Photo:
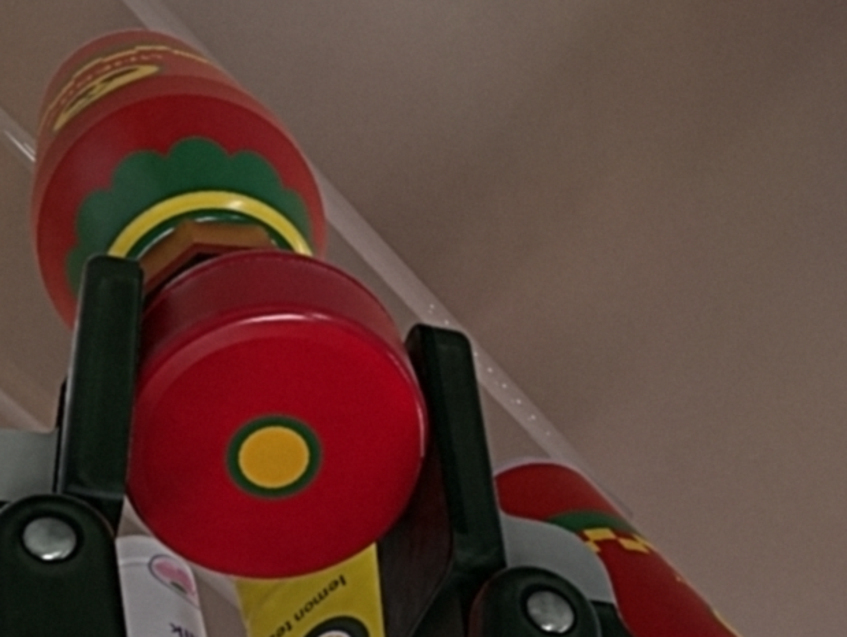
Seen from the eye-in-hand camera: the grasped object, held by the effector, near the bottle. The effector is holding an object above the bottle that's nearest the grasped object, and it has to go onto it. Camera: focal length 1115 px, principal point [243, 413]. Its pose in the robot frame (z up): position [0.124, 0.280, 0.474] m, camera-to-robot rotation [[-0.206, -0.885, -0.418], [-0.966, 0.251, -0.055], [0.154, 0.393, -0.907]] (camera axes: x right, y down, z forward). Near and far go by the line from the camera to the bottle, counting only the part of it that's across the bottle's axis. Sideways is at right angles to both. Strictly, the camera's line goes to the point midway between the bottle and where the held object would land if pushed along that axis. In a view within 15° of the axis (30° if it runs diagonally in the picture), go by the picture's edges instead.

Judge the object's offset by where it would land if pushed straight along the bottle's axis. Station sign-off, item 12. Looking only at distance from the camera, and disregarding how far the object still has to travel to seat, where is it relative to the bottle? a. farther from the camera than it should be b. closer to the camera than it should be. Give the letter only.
b
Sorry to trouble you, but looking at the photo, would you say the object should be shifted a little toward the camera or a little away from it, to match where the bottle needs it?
away
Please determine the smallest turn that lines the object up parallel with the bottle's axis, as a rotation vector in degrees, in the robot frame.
[7, 3, 0]
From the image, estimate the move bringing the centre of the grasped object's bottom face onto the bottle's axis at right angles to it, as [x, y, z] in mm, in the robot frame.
[-1.8, 2.2, 0.0]
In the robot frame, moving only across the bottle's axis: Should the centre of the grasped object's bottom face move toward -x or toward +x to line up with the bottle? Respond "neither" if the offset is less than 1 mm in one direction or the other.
-x
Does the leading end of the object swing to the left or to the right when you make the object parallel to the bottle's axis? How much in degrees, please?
7° left
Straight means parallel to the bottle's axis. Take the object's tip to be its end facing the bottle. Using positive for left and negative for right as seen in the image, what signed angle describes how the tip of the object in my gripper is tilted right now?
-7°
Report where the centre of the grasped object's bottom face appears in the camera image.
[262, 382]
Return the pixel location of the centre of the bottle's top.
[224, 341]
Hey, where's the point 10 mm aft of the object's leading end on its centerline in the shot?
[268, 419]
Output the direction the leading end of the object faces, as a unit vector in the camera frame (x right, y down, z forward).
[-0.05, -0.46, 0.88]
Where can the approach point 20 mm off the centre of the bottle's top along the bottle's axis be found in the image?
[246, 393]
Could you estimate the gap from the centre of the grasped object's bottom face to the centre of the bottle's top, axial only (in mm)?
22
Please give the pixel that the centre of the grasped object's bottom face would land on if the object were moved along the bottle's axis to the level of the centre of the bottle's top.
[236, 326]
